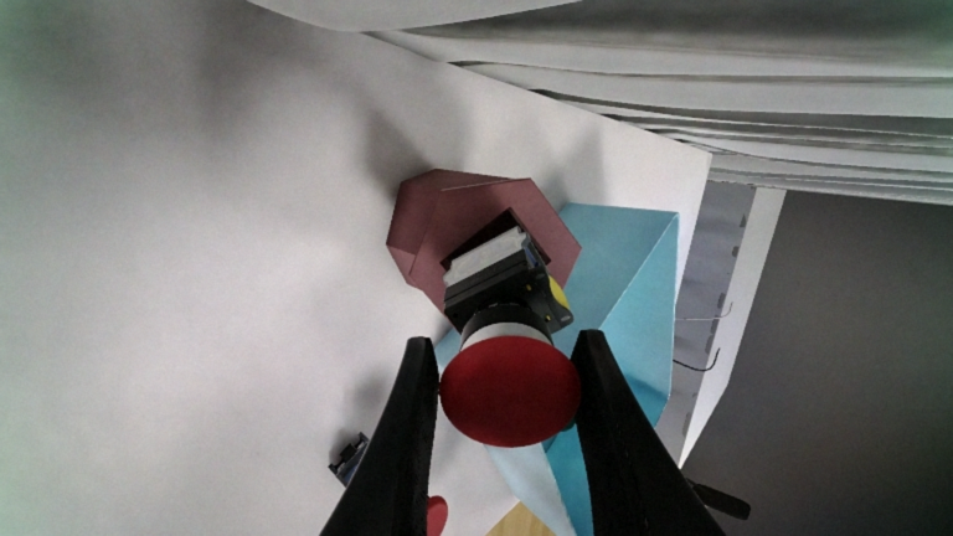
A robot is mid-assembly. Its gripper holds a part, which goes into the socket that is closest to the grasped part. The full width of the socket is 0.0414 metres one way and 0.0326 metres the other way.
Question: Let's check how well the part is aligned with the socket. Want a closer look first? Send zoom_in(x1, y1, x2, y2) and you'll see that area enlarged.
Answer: zoom_in(380, 160, 660, 440)
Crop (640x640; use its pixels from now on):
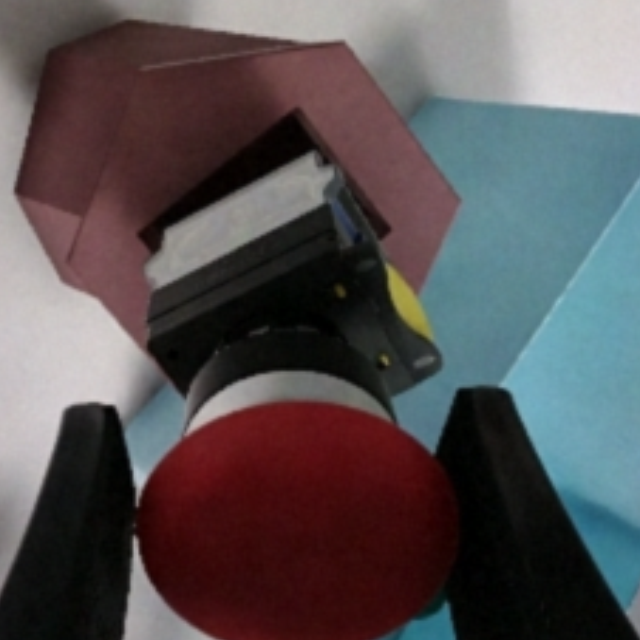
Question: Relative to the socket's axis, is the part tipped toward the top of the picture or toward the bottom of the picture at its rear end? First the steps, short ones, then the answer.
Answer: Leading end at (274, 246)
50 mm back along its center line: (286, 414)
If it were straight, that would be at (316, 326)
The difference has a component of 92.1 px toward the bottom of the picture
At about 6.88 px/mm, that's 92.1 / 6.88 = 13.4 mm
Its rear end leans asin(13.4 / 50) = 16° that way, so its leading end points toward the top of the picture
So: Down
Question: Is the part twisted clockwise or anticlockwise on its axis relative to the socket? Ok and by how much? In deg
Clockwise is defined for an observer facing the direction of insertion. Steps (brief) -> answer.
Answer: Across its leading end, its midline runs from (198, 285) to (354, 205)
Matched to the socket, that would run from (204, 293) to (349, 197)
So it's rolled about 7° clockwise
So: 7 deg clockwise
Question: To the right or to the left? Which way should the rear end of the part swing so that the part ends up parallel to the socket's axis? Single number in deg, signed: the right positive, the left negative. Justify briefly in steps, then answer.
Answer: Leading end at (274, 246)
50 mm back along its center line: (286, 414)
If it were straight, that would be at (316, 326)
The difference has a component of 26.3 px to the left
At about 7.23 px/mm, that's 26.3 / 7.23 = 3.6 mm
Its rear end leans asin(3.6 / 50) = 4° that way, so its leading end points to the right
So: 4
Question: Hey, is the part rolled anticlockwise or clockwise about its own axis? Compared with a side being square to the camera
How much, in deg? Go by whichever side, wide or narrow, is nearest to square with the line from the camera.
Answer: 26 deg anticlockwise
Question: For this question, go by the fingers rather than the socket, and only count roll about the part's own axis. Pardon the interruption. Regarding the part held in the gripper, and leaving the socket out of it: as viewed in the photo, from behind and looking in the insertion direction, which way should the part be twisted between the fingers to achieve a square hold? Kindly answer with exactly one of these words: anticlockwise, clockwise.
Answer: clockwise
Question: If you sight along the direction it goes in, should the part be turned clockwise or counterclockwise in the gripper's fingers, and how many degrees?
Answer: Clockwise, 27 degrees
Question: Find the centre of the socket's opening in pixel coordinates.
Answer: (265, 232)
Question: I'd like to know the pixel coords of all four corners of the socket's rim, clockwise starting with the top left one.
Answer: (135, 233), (298, 104), (393, 230), (234, 352)
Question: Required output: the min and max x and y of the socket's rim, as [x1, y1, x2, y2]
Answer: [135, 104, 393, 352]
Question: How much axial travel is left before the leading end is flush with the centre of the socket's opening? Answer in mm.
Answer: Hard to tell from nearly end-on: probably 0 to 18 mm. A look from the side would help.
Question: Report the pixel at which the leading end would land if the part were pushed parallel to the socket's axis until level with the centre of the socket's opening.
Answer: (267, 233)
